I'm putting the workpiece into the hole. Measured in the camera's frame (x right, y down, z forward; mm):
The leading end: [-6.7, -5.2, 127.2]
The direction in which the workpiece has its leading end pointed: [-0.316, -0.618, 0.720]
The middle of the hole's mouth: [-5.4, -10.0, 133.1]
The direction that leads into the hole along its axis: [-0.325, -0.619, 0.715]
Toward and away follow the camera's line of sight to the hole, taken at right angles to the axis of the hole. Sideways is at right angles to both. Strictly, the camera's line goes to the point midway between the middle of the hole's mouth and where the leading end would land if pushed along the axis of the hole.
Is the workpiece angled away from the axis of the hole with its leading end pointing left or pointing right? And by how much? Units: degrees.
right, 0.5 degrees
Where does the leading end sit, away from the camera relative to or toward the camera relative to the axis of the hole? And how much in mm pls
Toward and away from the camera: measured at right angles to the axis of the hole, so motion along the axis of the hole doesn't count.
toward, 1 mm
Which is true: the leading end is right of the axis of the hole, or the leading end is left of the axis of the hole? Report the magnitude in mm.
left, 3 mm
